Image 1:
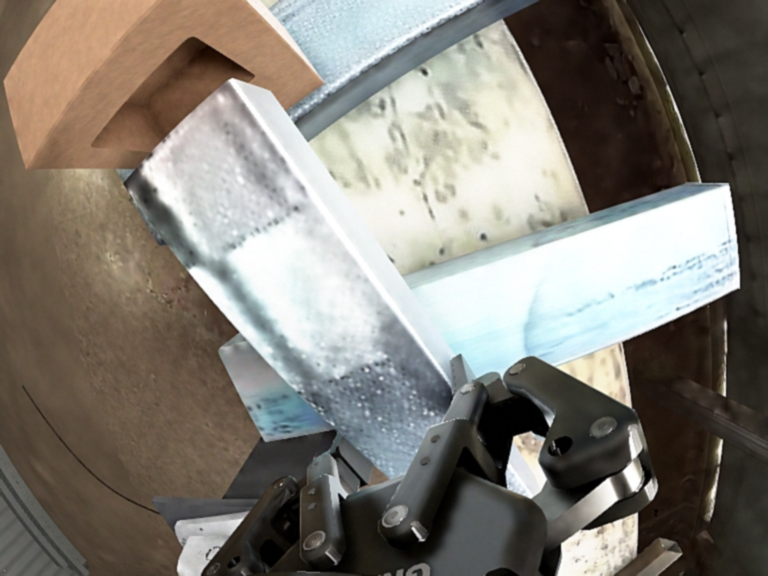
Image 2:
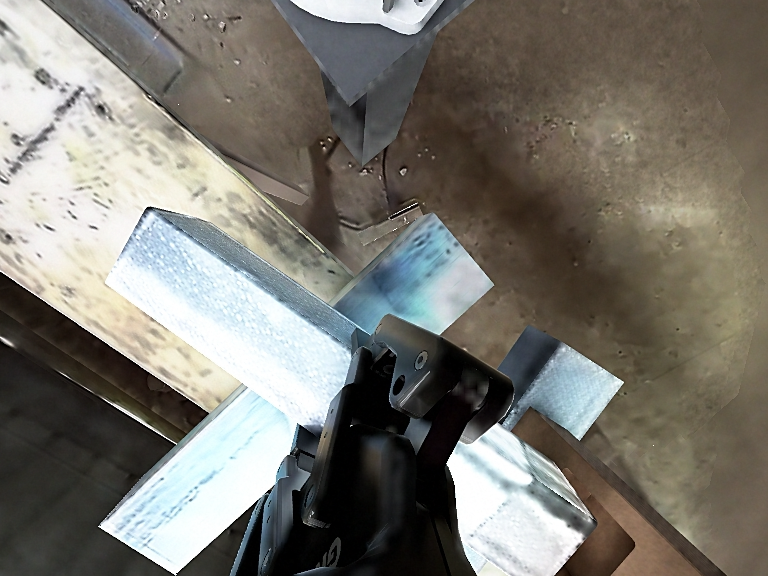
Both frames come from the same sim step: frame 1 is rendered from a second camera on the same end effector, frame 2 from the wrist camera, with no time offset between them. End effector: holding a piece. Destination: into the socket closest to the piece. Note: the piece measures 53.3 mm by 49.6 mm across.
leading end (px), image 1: (200, 130)
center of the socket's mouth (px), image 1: (176, 105)
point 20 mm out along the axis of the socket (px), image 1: (197, 143)
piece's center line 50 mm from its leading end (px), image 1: (276, 233)
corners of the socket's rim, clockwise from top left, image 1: (191, 34), (256, 76), (169, 154), (88, 147)
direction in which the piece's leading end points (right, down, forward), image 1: [-0.55, -0.76, -0.36]
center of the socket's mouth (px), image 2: (568, 533)
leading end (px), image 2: (544, 519)
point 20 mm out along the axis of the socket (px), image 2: (544, 520)
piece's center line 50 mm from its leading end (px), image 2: (475, 470)
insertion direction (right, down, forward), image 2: [0.82, 0.54, 0.18]
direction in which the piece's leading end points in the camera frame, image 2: [0.82, 0.57, -0.04]
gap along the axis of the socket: 1.45 cm
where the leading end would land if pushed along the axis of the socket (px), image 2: (561, 528)
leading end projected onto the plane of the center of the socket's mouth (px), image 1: (185, 103)

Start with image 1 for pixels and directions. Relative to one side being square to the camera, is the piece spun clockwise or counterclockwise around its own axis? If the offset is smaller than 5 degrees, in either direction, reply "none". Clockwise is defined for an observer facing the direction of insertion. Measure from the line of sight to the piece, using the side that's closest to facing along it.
counterclockwise

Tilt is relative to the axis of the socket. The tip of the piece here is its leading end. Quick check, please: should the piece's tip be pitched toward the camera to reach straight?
No

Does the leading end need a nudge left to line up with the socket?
yes

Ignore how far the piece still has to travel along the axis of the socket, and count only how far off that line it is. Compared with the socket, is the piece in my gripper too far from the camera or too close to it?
It's too far from the camera.

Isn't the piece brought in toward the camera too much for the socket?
No

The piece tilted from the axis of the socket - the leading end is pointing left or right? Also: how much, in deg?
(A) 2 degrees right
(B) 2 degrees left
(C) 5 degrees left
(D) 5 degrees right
C

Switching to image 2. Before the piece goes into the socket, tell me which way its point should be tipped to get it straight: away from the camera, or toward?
Away

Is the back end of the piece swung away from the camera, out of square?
Yes
